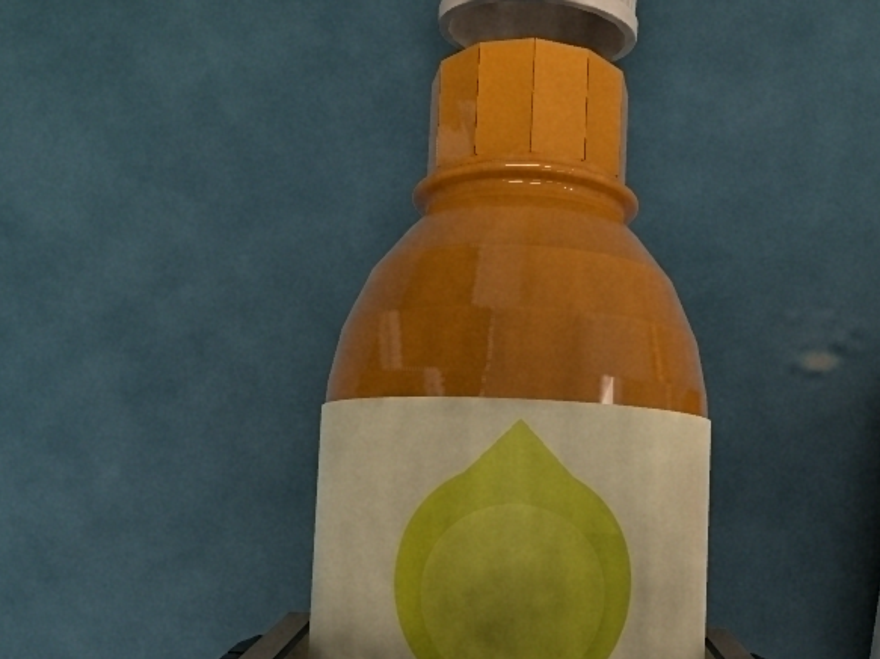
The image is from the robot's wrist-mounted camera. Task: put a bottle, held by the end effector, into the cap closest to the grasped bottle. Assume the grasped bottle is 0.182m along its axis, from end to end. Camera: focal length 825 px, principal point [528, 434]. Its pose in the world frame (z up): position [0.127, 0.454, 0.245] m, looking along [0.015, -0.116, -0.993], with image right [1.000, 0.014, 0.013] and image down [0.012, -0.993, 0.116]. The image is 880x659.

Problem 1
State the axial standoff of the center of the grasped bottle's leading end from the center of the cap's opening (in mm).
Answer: 18 mm
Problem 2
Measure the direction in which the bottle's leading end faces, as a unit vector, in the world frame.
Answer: [0.03, 0.98, -0.17]
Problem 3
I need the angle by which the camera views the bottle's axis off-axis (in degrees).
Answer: 64°
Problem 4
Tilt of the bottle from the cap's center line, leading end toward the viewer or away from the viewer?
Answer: Away
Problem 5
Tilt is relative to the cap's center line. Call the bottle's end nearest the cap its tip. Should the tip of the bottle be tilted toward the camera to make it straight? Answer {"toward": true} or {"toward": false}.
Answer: {"toward": true}
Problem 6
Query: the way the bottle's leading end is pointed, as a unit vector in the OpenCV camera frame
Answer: [0.04, -1.00, 0.06]
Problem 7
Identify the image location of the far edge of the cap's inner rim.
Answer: [534, 66]
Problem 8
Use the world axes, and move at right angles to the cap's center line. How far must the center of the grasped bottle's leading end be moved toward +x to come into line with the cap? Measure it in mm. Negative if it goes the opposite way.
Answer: 0
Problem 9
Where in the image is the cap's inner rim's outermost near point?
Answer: [539, 1]
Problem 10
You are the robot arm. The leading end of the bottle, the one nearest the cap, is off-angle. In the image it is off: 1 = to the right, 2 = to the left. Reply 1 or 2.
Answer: 2
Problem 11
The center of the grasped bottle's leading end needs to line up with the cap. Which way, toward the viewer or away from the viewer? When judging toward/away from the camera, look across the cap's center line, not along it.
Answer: Away
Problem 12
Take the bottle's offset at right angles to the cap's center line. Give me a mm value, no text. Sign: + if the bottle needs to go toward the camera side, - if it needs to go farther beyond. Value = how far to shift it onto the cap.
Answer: -25
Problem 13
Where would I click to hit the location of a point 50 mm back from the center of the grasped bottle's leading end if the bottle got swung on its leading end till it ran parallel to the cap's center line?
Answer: [510, 366]
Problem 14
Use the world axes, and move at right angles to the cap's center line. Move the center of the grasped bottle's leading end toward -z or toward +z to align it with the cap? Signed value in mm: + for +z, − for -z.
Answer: -25
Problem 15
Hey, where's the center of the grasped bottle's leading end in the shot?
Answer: [530, 90]
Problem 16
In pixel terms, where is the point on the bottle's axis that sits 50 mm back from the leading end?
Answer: [519, 363]
